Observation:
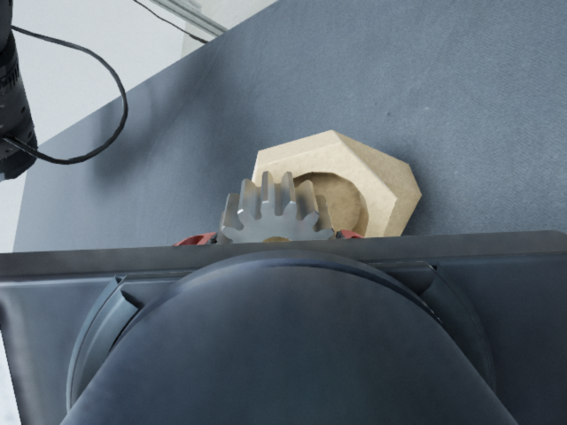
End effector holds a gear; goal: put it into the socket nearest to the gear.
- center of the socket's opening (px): [317, 221]
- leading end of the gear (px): [275, 219]
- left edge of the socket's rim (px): [266, 229]
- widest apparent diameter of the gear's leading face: 107 px
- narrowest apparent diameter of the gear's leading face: 92 px
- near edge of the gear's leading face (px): [266, 170]
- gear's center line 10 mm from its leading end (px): [276, 232]
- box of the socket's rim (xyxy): [266, 171, 368, 265]
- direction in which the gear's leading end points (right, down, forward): [-0.03, -0.48, 0.88]
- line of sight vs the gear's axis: 30 degrees
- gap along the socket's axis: 7.9 mm
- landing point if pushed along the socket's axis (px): [275, 212]
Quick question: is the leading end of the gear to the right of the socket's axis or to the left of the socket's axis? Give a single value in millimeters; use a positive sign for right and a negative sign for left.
-16.6
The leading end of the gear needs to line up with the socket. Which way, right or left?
right
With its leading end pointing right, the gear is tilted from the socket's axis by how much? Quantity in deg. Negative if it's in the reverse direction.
1
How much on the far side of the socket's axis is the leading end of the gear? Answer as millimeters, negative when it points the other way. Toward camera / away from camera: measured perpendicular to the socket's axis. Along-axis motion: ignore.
-7.2
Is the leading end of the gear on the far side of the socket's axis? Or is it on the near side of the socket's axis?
near side
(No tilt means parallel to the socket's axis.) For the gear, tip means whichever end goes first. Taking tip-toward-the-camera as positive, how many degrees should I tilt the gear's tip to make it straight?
-7 degrees
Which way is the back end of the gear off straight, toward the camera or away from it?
Away from the camera, by 7°.
